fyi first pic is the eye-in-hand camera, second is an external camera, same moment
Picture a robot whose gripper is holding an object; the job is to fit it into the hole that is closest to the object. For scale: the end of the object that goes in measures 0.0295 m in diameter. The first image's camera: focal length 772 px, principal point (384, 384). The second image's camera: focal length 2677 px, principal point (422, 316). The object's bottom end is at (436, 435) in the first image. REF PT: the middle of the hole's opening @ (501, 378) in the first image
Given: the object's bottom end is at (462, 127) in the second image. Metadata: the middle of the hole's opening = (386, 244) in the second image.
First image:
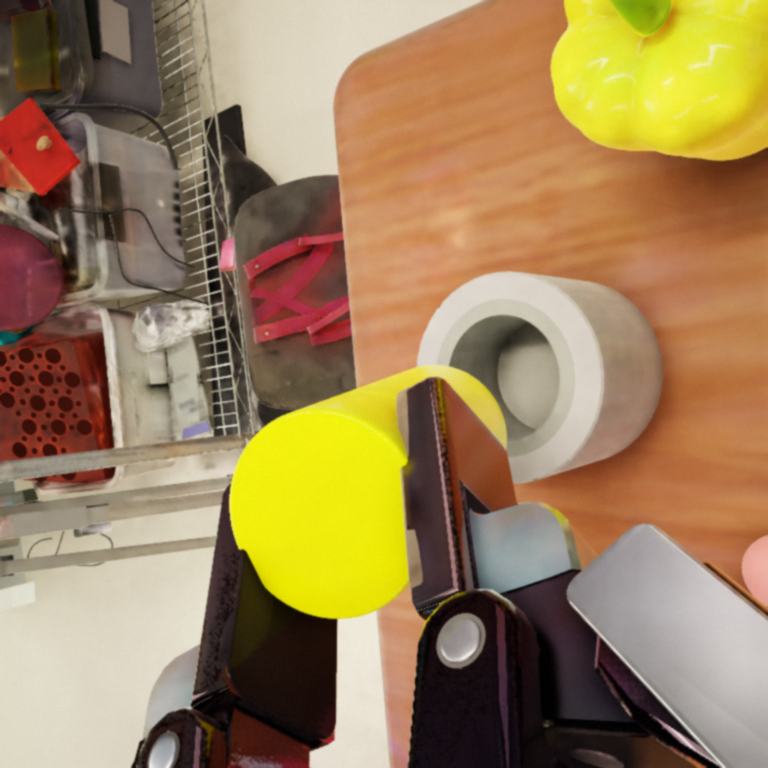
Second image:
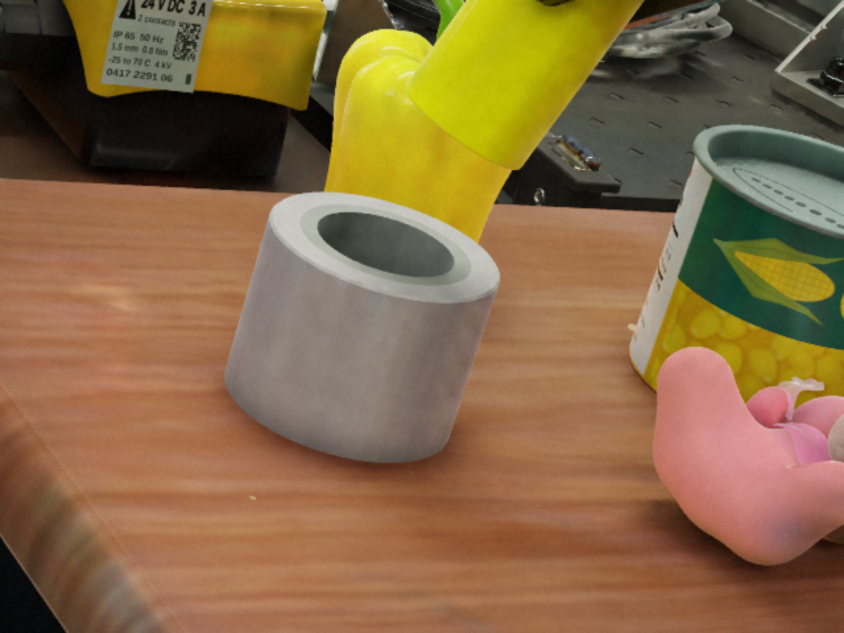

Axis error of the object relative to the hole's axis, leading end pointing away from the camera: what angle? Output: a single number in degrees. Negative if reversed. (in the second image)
-6
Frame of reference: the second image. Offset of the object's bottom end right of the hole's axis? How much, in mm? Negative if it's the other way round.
8.1
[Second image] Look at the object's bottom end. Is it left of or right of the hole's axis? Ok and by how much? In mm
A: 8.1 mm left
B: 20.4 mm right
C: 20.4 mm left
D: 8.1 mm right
D
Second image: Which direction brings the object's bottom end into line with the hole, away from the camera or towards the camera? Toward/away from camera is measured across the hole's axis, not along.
Away
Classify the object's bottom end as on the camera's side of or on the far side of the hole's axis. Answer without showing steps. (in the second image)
Camera's side
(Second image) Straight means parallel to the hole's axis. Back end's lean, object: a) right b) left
a
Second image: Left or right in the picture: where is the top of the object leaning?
Right
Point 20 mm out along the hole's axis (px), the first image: (455, 382)
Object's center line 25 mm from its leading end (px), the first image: (398, 461)
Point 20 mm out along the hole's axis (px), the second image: (411, 159)
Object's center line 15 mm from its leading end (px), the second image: (504, 69)
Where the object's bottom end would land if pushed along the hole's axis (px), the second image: (418, 267)
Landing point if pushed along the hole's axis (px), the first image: (513, 421)
